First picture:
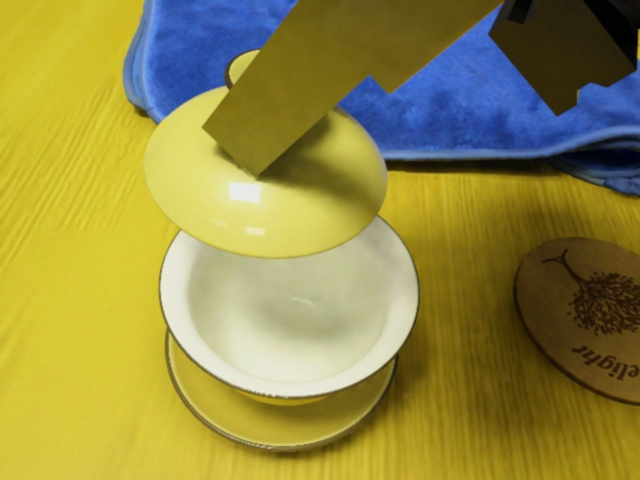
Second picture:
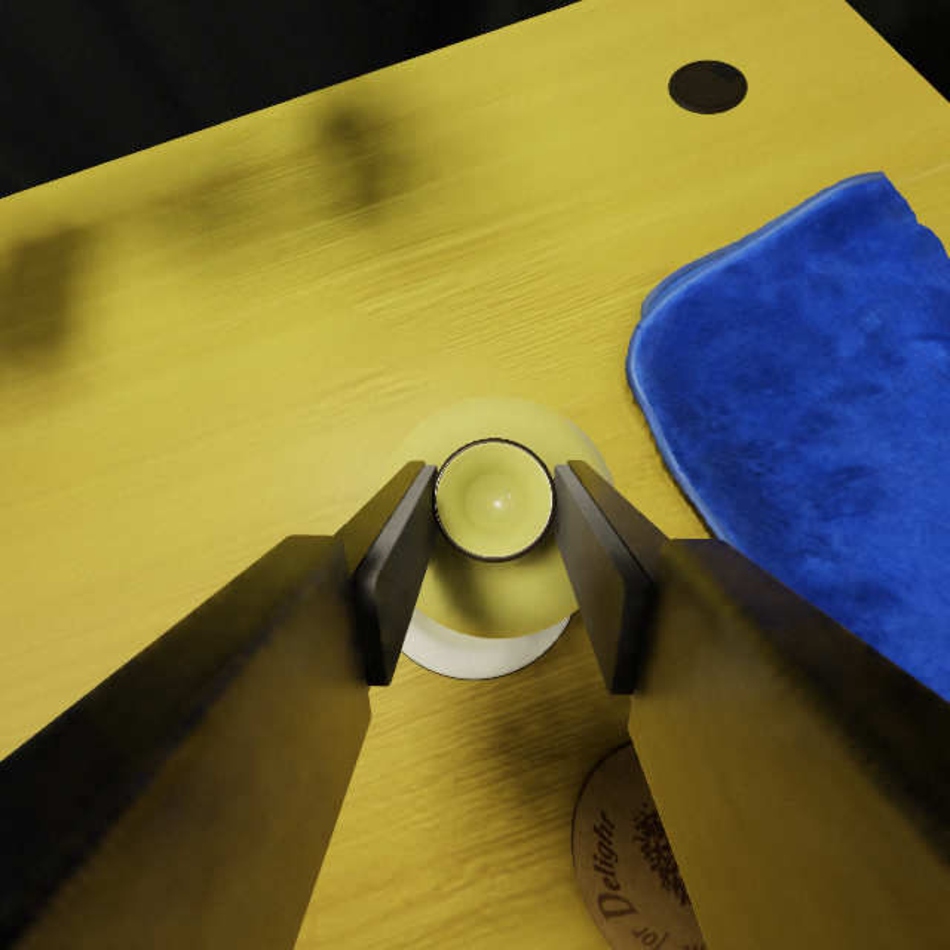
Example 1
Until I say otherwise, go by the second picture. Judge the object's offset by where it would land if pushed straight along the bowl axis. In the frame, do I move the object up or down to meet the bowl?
down

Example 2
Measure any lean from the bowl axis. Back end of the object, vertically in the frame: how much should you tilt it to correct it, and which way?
3°, up

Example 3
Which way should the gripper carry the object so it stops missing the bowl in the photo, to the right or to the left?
It should carry it to the left.
